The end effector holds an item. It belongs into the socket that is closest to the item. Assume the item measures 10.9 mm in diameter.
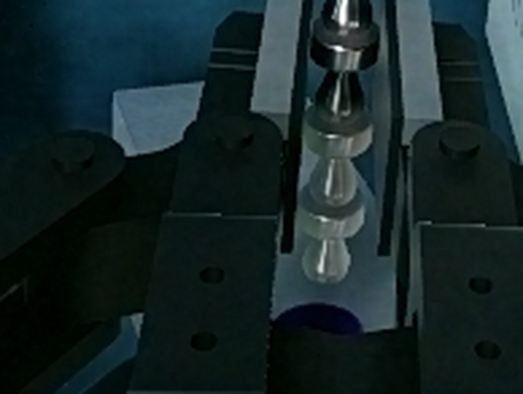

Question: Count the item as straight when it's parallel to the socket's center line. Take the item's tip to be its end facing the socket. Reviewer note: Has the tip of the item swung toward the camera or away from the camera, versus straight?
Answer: The tip has swung 8° away from the camera.
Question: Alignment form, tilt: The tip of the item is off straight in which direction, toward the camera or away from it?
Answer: The tip is off straight by 8° away from the camera.
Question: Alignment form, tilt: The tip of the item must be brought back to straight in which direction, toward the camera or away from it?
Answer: The tip must be brought back 8° toward the camera.
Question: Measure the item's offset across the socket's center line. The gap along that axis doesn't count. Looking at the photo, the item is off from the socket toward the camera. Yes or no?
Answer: No
